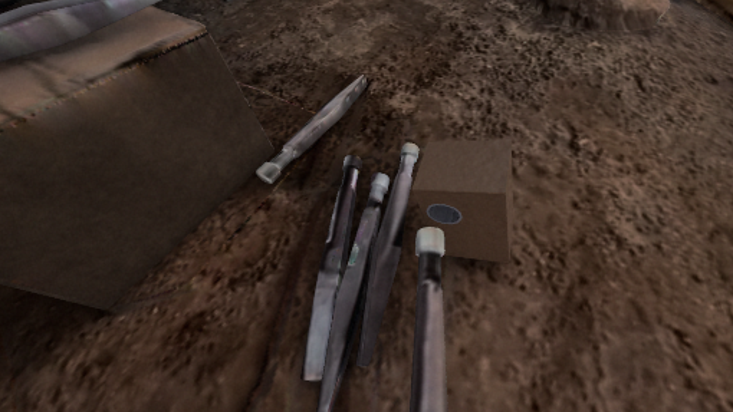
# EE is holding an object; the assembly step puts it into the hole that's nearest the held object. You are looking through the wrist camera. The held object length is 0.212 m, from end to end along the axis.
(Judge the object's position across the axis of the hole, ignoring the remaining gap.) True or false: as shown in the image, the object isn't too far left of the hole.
False
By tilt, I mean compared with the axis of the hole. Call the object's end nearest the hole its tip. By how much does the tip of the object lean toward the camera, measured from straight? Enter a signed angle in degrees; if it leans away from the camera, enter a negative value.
-7°
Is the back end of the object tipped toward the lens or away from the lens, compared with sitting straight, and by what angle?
Toward the lens, 7°
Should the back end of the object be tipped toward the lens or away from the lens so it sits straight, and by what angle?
Away from the lens, 7°
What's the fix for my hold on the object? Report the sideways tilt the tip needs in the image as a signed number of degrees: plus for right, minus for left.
12°
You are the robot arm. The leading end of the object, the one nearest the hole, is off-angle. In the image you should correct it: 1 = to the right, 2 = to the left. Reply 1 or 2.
1
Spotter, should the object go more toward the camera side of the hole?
Yes
